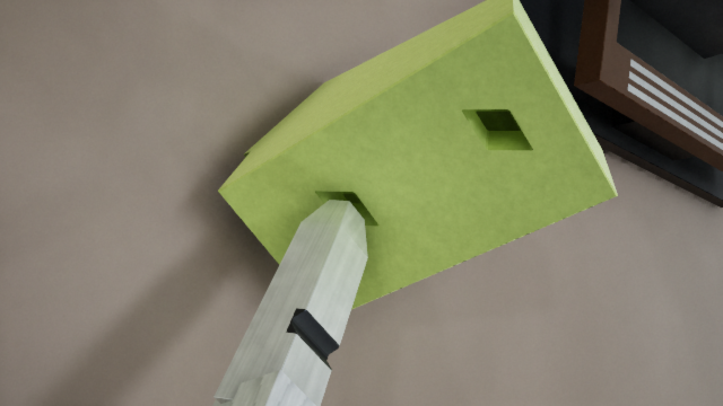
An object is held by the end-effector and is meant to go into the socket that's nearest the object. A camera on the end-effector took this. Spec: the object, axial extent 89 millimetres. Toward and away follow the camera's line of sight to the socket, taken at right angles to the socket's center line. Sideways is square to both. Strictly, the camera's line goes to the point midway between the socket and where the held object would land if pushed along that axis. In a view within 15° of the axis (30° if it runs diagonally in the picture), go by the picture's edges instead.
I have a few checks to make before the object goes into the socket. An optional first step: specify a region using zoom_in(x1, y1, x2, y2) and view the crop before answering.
zoom_in(180, 150, 410, 380)
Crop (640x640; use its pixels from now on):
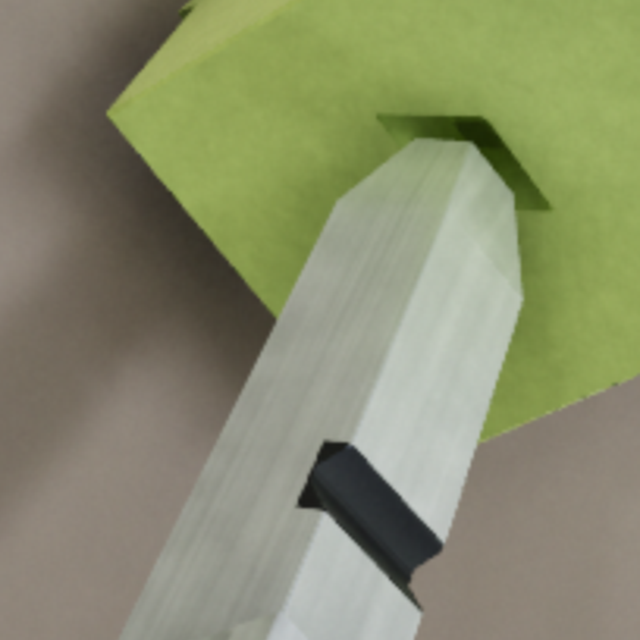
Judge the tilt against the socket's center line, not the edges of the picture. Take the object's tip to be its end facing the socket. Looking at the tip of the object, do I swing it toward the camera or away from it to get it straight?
Away
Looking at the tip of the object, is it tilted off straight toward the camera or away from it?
Toward
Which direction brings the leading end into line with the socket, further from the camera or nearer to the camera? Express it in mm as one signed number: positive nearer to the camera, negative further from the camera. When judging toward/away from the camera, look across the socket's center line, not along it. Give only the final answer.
-1.7
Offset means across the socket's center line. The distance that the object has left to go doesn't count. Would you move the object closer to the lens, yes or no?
No
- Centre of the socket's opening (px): (465, 163)
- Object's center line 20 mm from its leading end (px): (403, 316)
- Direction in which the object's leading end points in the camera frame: [0.21, -0.56, 0.80]
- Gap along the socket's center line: 3.0 mm
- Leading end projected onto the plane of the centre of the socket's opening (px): (472, 148)
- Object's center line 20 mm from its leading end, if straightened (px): (407, 298)
